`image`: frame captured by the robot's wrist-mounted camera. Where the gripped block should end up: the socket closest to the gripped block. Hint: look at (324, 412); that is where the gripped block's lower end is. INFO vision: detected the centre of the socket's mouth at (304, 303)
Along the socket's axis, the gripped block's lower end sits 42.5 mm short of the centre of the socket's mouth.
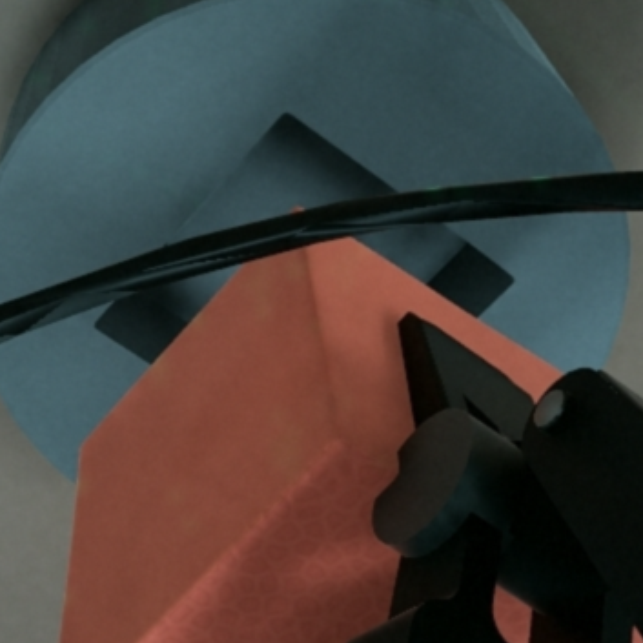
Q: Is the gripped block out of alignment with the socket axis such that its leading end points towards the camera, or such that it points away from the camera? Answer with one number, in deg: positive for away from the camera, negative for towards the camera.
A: -1

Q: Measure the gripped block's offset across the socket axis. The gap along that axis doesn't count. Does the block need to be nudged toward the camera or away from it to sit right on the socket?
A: Away from it

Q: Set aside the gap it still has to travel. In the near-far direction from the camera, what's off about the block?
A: It's too near the camera.

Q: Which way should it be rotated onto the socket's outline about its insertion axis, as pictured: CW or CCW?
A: CW

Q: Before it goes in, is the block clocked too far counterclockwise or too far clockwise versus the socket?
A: counterclockwise
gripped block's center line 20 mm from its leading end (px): (337, 489)
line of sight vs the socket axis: 32°
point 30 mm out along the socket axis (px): (318, 389)
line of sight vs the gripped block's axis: 38°
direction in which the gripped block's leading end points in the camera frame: [-0.06, -0.49, 0.87]
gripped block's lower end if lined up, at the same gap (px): (325, 431)
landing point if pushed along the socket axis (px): (302, 285)
